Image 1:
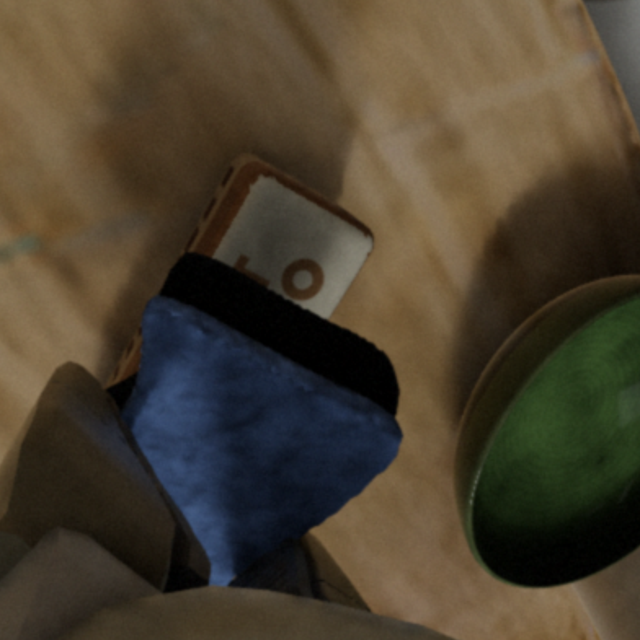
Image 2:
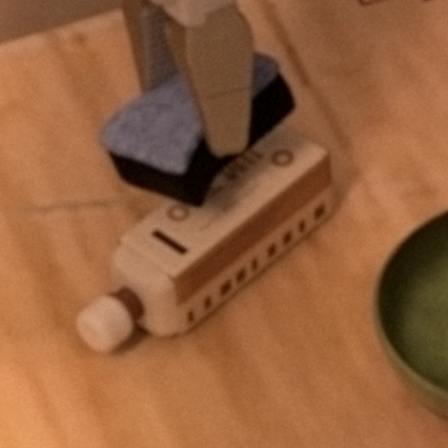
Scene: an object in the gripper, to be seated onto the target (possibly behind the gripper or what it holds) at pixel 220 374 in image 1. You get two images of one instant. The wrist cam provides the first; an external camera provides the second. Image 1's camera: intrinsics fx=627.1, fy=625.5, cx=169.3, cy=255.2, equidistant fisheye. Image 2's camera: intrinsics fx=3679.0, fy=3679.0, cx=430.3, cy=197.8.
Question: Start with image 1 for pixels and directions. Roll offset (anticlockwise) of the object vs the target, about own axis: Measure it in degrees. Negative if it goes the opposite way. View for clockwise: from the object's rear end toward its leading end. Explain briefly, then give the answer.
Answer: Across its leading end, its midline runs from (105, 359) to (301, 472)
Matched to the target, that would run from (106, 358) to (300, 473)
So it's rolled about 1° anticlockwise
Answer: 1

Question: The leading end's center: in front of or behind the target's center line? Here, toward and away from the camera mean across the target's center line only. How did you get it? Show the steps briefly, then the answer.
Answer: Image 1: leading end at (204, 418), target at (220, 374)
Image 2: leading end at (209, 143), target at (224, 192)
Let g be the gap along the axis, d the offset away from image 1's camera, and s the offset to the right in image 1
s ≈ -8.1 mm
In image 1 it looks 13.2 mm out along the axis: 0.47 g + 0.88 d + 0.03 s = 13.2
In image 2 it looks 33.6 mm out along the axis: 0.7 g - 0.7 d - 0.13 s = 33.6
Solving: g = 40.3 mm, d = -6.2 mm
Answer: In front

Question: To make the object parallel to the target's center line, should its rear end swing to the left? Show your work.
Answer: Leading end at (204, 418)
30 mm back along its center line: (182, 473)
If it were straight, that would be at (211, 471)
The difference has a component of 29.5 px to the left
At about 3.46 px/mm, that's 29.5 / 3.46 = 8.5 mm
Its rear end leans asin(8.5 / 30) = 16° that way, so its leading end points to the right
Answer: No

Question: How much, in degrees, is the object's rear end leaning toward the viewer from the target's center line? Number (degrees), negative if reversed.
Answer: 0

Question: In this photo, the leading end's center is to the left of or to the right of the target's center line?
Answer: Left

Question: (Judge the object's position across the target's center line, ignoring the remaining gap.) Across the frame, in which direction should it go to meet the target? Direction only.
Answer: right
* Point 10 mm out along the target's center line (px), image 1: (223, 386)
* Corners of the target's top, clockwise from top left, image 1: (262, 178), (375, 243), (185, 524), (82, 483)
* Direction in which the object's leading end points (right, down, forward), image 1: [0.26, -0.33, 0.91]
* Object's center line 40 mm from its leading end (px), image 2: (187, 101)
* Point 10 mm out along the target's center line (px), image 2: (223, 182)
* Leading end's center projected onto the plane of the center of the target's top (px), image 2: (213, 185)
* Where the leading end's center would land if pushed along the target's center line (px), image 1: (198, 364)
